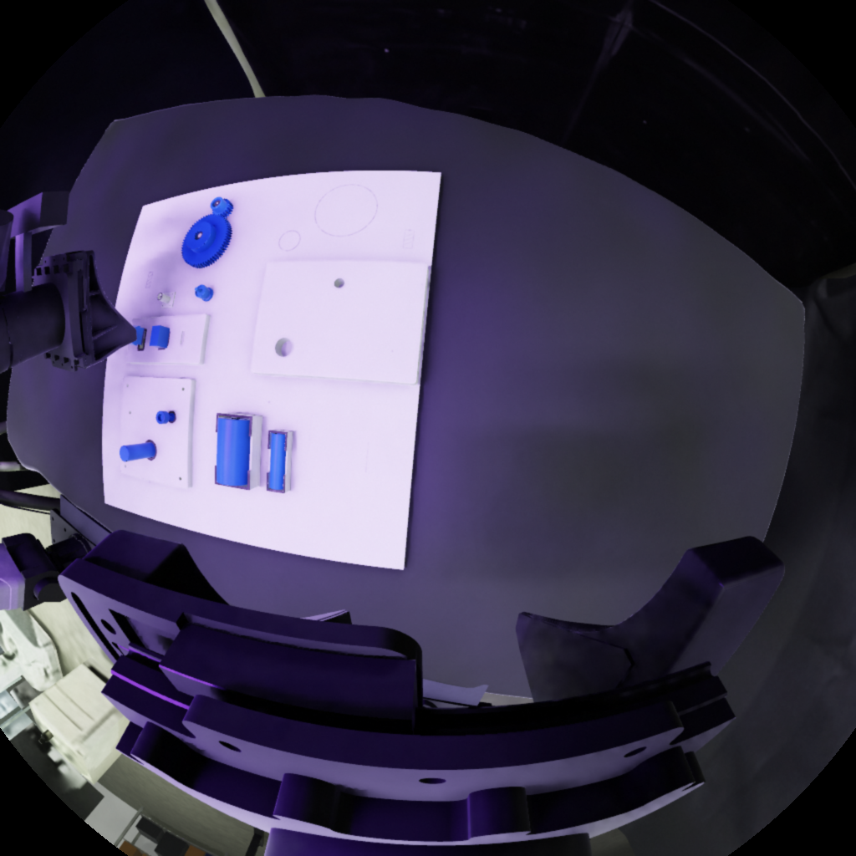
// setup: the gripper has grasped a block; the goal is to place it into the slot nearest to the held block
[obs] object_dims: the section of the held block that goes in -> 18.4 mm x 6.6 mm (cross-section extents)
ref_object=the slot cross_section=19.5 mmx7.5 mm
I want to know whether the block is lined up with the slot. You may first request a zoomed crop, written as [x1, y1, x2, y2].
[100, 300, 200, 400]
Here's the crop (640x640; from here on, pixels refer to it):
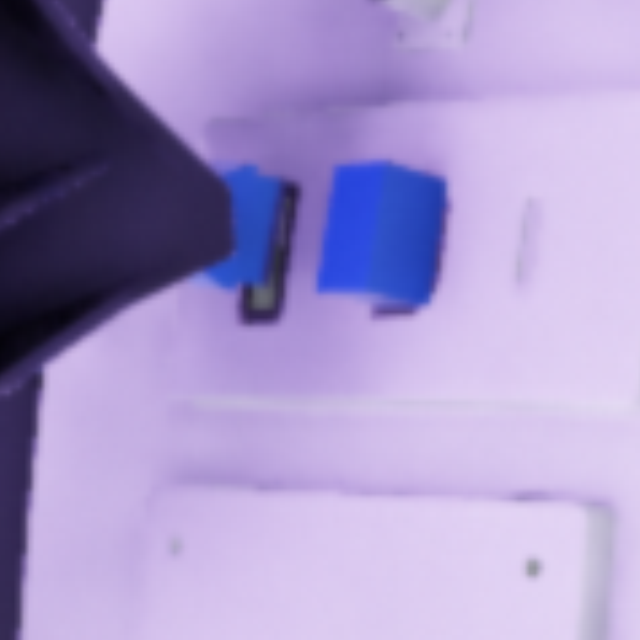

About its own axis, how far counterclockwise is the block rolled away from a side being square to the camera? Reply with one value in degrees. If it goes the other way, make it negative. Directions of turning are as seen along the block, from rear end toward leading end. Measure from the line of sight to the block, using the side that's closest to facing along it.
0

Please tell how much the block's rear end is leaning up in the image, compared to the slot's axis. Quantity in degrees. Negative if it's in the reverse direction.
-4

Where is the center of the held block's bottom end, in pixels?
(267, 231)

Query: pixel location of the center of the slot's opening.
(267, 253)

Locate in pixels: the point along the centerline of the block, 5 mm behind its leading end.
(247, 228)

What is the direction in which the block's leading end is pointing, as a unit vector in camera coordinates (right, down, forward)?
[0.03, -0.11, 0.99]

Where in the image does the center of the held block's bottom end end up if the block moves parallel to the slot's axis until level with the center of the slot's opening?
(273, 233)

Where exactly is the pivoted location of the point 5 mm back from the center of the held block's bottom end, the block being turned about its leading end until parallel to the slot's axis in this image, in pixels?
(248, 226)
